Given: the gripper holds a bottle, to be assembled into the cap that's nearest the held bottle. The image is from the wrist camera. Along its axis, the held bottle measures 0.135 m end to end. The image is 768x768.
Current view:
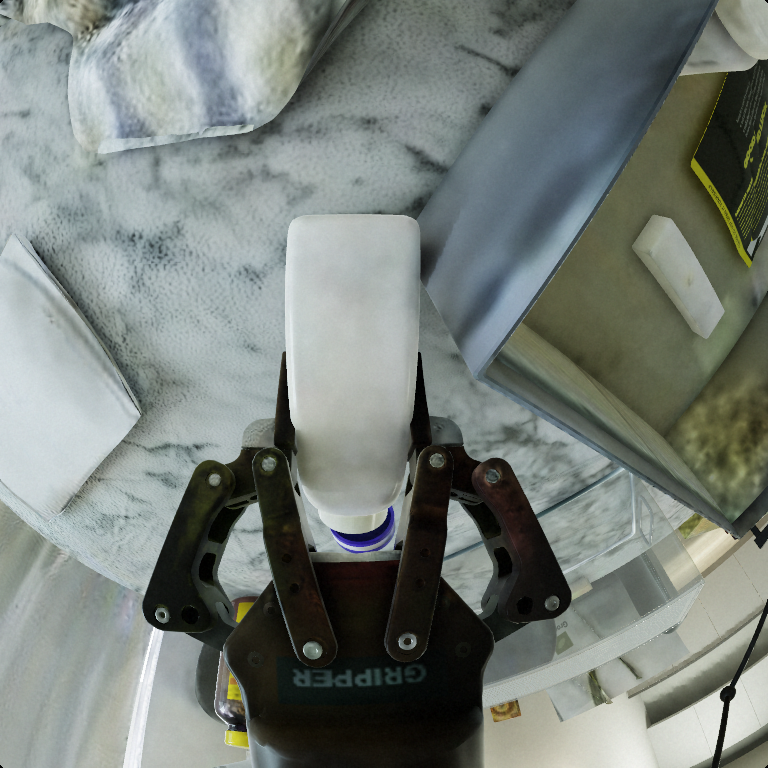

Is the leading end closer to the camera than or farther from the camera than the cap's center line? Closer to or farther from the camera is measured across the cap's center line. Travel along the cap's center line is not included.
closer
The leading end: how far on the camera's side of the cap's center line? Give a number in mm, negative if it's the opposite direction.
15.9
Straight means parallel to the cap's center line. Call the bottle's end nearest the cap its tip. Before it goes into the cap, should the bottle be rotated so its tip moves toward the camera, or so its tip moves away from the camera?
It should be rotated so its tip moves away from the camera.
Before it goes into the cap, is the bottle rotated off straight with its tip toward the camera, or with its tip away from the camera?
It's rotated with its tip toward the camera.
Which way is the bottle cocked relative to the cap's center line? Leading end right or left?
left
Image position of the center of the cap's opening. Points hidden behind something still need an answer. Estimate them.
(360, 516)
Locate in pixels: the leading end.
(352, 509)
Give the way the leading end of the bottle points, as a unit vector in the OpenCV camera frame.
[-0.04, 0.91, 0.41]
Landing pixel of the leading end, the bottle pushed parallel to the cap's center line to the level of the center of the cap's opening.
(362, 539)
